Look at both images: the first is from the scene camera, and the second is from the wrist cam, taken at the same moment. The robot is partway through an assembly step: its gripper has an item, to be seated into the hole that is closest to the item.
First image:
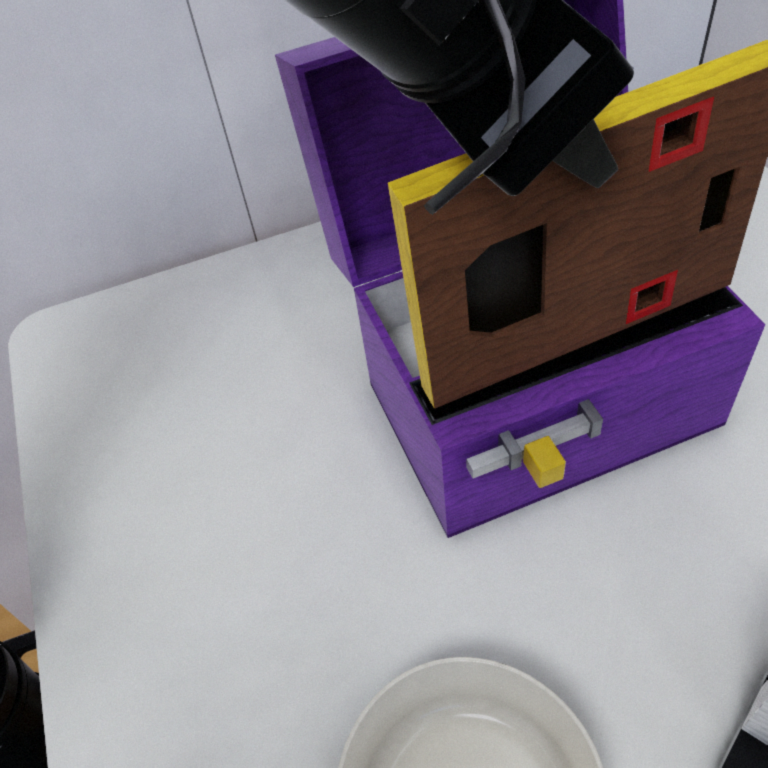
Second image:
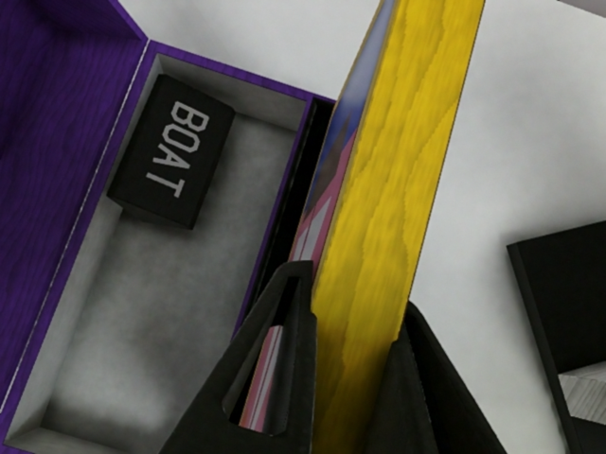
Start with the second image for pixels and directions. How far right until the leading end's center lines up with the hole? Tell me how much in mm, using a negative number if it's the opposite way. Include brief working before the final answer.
Leading end at (296, 302), hole at (285, 293)
Gap along the axis ≈ 12.5 mm
Pushed straight in, it lands at (293, 304)
Its miss has a component of 7.4 px right
Scale that way ≈ 2.32 px/mm
Offset = 7.4 / 2.32 = 3.2 mm
Answer: -3.2
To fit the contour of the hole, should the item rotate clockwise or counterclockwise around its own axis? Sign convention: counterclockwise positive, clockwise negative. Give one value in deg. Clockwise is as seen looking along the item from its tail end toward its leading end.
-1
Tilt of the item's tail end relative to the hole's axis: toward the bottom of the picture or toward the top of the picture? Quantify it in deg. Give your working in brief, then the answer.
Leading end at (296, 302)
50 mm back along its center line: (310, 301)
If it were straight, that would be at (311, 294)
The difference has a component of 7.0 px toward the bottom of the picture
At about 3.18 px/mm, that's 7.0 / 3.18 = 2.2 mm
Its tail end leans asin(2.2 / 50) = 3° that way, so its leading end points toward the top of the picture
Answer: Down, 3°
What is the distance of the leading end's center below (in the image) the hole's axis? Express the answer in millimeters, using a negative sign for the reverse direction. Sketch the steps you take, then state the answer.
Leading end at (296, 302), hole at (285, 293)
Gap along the axis ≈ 12.5 mm
Pushed straight in, it lands at (293, 304)
Its miss has a component of 10.1 px toward the bottom of the picture
Scale that way ≈ 2.34 px/mm
Offset = 10.1 / 2.34 = 4.3 mm
Answer: +4.3
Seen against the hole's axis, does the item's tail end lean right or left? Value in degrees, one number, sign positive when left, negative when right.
+1
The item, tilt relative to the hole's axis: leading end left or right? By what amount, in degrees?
Right, 1°
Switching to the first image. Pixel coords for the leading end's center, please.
(578, 334)
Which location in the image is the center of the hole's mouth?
(577, 343)
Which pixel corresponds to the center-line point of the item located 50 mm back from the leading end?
(584, 265)
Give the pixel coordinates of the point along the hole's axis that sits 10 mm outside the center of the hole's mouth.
(579, 330)
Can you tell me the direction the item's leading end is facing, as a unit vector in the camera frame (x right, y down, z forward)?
[0.14, 0.60, 0.79]
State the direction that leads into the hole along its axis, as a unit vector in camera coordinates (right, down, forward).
[0.10, 0.62, 0.78]
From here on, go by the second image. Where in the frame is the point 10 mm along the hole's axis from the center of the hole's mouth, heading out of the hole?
(287, 292)
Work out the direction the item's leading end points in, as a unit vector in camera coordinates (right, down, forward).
[-0.10, 0.14, 0.98]
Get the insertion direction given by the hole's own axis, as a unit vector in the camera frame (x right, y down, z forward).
[-0.11, 0.19, 0.98]
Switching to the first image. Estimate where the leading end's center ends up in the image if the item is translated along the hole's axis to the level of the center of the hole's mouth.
(576, 350)
